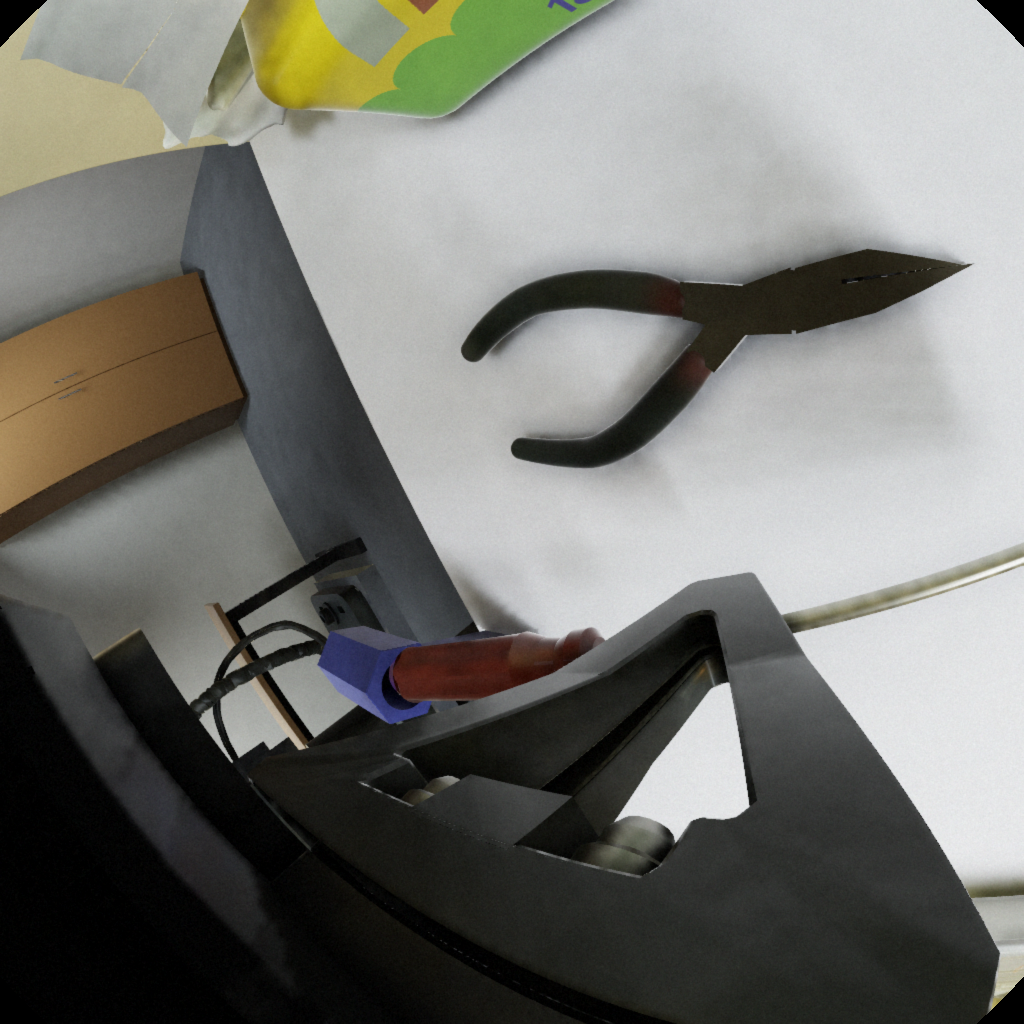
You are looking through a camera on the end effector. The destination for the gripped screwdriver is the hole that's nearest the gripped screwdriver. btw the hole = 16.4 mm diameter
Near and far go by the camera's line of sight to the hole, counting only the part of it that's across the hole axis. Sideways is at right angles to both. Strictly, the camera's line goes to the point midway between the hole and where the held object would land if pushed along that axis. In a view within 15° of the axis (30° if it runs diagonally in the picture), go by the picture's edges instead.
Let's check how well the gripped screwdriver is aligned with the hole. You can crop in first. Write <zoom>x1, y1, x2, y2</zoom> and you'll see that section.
<zoom>260, 490, 580, 810</zoom>
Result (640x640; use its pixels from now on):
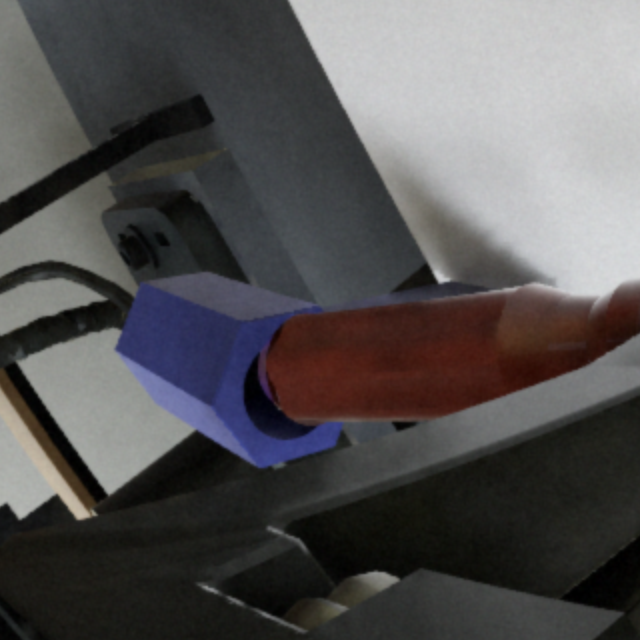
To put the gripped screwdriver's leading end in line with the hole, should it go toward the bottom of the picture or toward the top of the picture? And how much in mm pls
1.8 mm down
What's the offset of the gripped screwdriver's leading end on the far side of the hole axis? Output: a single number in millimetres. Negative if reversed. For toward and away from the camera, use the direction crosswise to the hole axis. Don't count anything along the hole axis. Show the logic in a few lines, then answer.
Leading end at (282, 370), hole at (291, 387)
Gap along the axis ≈ 11.3 mm
Pushed straight in, it lands at (243, 354)
Its miss has a component of 57.0 px nearer to the camera
Scale that way ≈ 5.77 px/mm
Offset = 57.0 / 5.77 = 9.9 mm
Answer: -9.9
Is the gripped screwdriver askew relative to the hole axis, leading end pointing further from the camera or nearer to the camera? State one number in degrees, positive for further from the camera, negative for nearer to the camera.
-3
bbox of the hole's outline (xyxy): [243, 334, 336, 439]
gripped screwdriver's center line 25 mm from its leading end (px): (416, 362)
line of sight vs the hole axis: 34°
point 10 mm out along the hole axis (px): (327, 403)
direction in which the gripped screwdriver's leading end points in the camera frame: [-0.78, 0.27, 0.56]
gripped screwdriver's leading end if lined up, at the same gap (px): (332, 405)
